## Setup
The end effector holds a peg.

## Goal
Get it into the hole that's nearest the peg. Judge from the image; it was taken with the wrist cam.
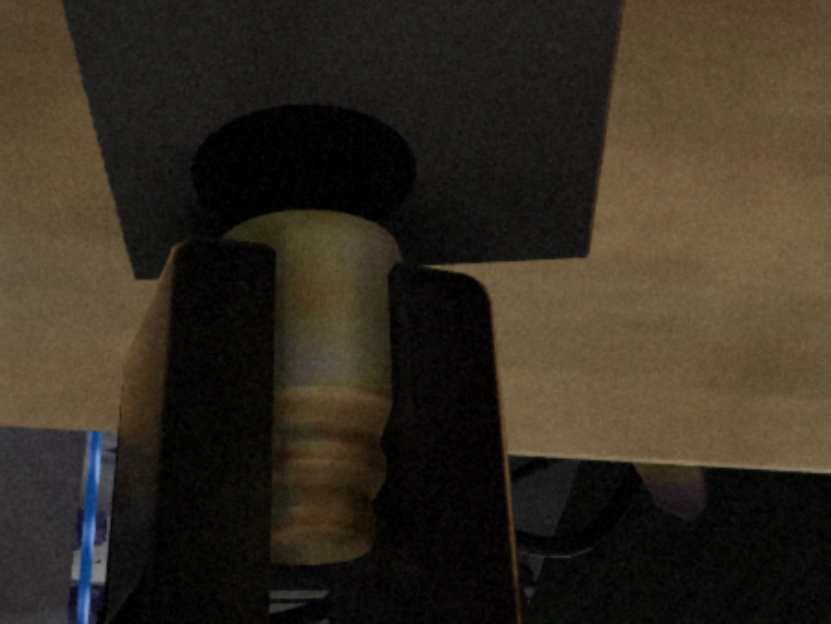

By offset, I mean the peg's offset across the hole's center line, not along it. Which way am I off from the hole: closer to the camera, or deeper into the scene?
Deeper into the scene.

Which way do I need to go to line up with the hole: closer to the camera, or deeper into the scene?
Closer to the camera.

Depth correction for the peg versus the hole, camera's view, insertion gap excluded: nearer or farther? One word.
nearer

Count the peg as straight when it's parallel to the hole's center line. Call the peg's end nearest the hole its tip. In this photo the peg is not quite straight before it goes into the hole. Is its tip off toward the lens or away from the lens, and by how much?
Toward the lens, 8°

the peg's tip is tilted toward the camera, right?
yes

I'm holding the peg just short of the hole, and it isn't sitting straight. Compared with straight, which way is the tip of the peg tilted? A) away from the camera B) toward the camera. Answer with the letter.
B
